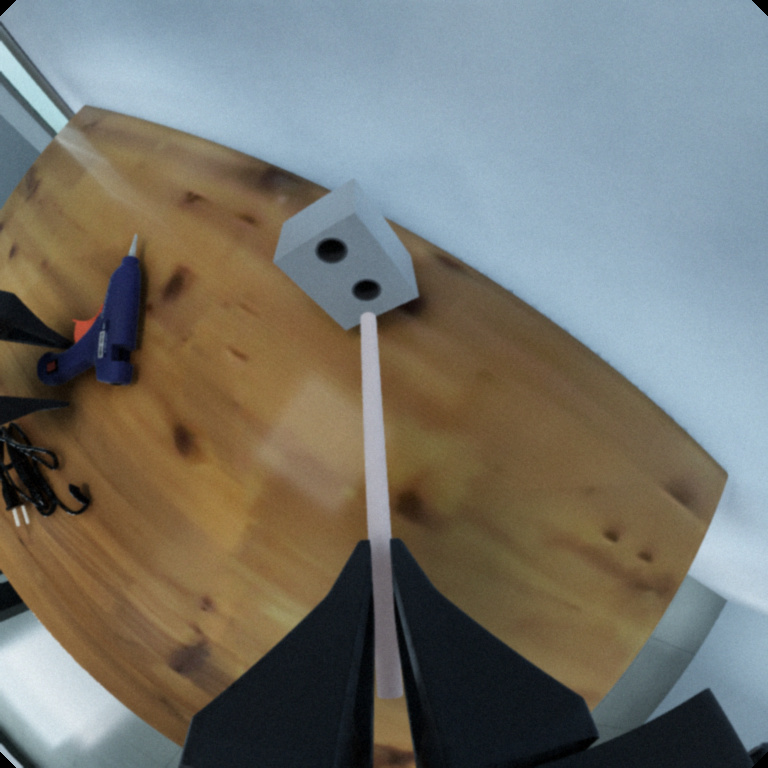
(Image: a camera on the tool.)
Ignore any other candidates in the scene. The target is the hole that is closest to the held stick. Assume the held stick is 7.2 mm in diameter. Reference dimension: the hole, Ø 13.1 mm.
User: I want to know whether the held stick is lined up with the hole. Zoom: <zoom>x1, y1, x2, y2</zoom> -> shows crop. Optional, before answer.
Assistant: <zoom>270, 220, 440, 390</zoom>
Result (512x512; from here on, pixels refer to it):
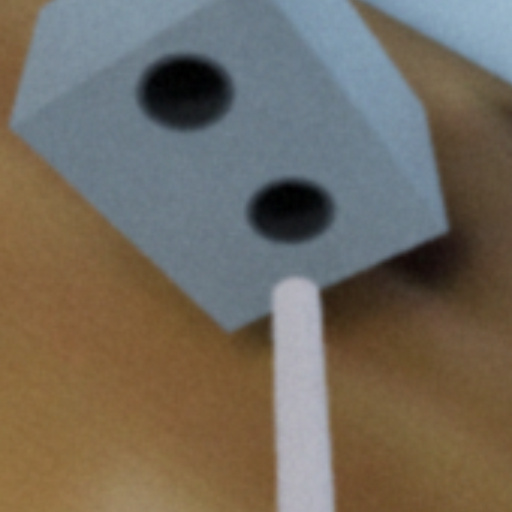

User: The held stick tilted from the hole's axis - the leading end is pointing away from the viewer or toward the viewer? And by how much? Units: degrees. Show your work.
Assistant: If it were straight, the held stick would be seen about 46° from end-on
It's seen about 42° from end-on
Its tail end leans 46 - 42 = 4° toward the viewer, so its leading end points away from the viewer
Answer: Away, 4°

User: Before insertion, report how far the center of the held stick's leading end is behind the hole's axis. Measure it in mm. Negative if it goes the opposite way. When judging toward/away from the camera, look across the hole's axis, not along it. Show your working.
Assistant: Leading end at (295, 292), hole at (290, 211)
Gap along the axis ≈ 27.6 mm
Pushed straight in, it lands at (290, 178)
Its miss has a component of 32.9 px toward the viewer
Scale that way ≈ 4.33 px/mm
Offset = 32.9 / 4.33 = 7.6 mm
Answer: -7.6
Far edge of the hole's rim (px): (292, 239)
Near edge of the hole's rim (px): (289, 183)
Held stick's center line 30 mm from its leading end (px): (302, 440)
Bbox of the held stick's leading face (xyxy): [272, 275, 318, 309]
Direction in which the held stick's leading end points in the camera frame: [-0.06, -0.79, 0.61]
